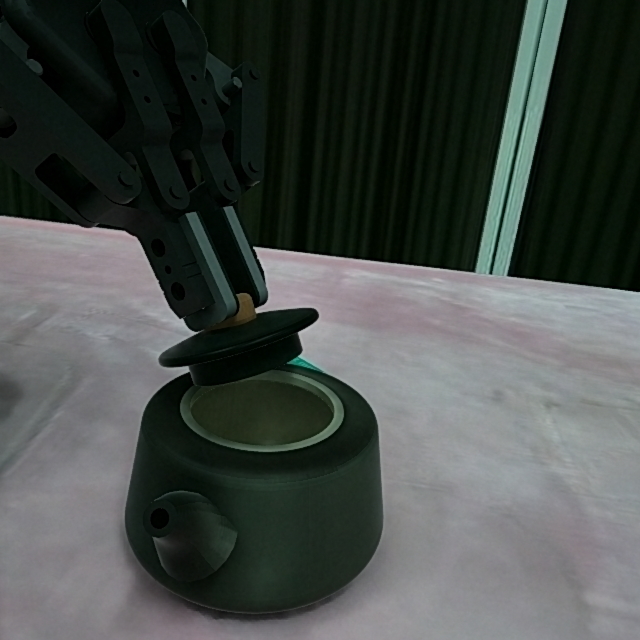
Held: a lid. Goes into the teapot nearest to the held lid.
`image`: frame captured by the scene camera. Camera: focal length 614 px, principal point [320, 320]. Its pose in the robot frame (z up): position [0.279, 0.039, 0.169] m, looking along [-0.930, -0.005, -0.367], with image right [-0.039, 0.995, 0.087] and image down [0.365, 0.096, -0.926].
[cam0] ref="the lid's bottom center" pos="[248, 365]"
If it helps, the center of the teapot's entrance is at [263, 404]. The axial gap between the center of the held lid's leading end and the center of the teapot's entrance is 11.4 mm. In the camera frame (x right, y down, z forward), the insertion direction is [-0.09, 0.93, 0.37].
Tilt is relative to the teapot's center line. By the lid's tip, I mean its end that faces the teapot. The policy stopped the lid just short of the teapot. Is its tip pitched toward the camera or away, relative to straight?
Its tip is pitched toward the camera.

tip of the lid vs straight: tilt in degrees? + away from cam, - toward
-15°

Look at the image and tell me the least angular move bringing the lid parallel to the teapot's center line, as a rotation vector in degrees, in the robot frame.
[-21, 12, 0]

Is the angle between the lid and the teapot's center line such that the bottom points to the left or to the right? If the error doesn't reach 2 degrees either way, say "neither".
Right

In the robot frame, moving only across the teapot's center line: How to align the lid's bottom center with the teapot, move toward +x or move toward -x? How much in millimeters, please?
+x, 8 mm

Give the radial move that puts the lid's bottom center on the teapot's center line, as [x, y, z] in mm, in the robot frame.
[7.8, 7.0, 0.0]

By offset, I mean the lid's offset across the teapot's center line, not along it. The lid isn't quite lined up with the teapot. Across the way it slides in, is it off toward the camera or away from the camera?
away

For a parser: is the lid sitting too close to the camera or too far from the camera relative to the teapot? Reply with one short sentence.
It is too far from the camera.
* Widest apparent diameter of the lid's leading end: 114 px
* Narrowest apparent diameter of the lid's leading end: 21 px
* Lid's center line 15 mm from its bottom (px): [237, 327]
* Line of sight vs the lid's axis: 79 degrees
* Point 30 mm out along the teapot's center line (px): [267, 329]
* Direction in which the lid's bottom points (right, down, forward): [0.27, 0.95, 0.15]
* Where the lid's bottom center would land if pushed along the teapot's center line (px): [247, 392]
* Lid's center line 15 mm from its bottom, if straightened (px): [250, 328]
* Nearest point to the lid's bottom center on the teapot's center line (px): [264, 377]
